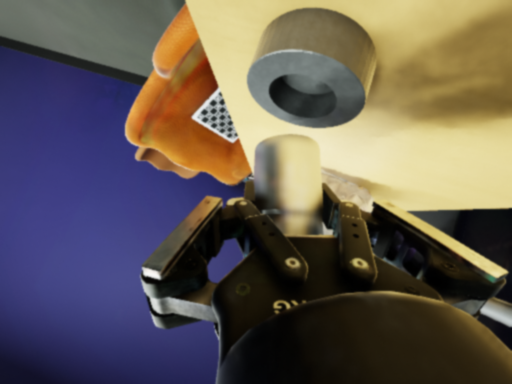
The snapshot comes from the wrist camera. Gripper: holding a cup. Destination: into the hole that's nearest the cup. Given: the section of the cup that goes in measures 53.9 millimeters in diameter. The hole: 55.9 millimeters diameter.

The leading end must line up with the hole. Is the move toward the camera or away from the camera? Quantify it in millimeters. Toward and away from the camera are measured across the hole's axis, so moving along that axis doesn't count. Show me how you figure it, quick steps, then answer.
Leading end at (286, 145), hole at (301, 99)
Gap along the axis ≈ 38.0 mm
Pushed straight in, it lands at (299, 104)
Its miss has a component of 5.5 px away from the camera
Scale that way ≈ 0.69 px/mm
Offset = 5.5 / 0.69 = 8.0 mm
So: Toward, 8.0 mm
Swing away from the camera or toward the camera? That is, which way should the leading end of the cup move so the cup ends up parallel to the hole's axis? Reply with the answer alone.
Toward
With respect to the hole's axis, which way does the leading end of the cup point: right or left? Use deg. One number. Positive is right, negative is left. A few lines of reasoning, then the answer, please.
Leading end at (286, 145)
50 mm back along its center line: (287, 205)
If it were straight, that would be at (268, 202)
The difference has a component of 18.9 px right
At about 1.24 px/mm, that's 18.9 / 1.24 = 15.2 mm
Its rear end leans asin(15.2 / 50) = 18° that way, so its leading end points left
So: -18
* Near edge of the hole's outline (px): (308, 76)
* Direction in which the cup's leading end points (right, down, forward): [0.01, -0.99, 0.16]
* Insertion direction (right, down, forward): [0.31, -0.95, 0.09]
